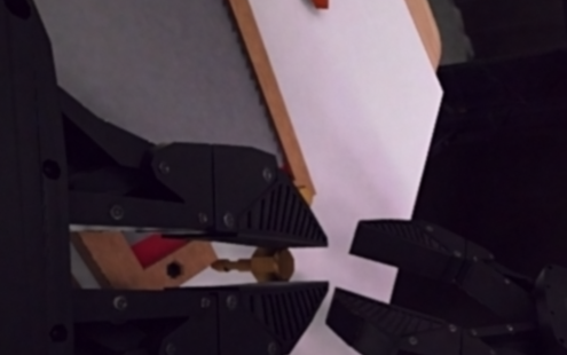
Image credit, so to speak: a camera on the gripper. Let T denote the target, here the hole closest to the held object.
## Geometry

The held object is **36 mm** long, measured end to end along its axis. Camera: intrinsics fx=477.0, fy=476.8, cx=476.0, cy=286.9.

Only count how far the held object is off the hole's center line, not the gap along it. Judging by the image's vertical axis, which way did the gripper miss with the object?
Up
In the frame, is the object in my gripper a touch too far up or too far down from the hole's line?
up
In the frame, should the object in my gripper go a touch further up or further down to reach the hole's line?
down
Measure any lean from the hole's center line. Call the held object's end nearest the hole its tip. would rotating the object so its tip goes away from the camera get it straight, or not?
yes
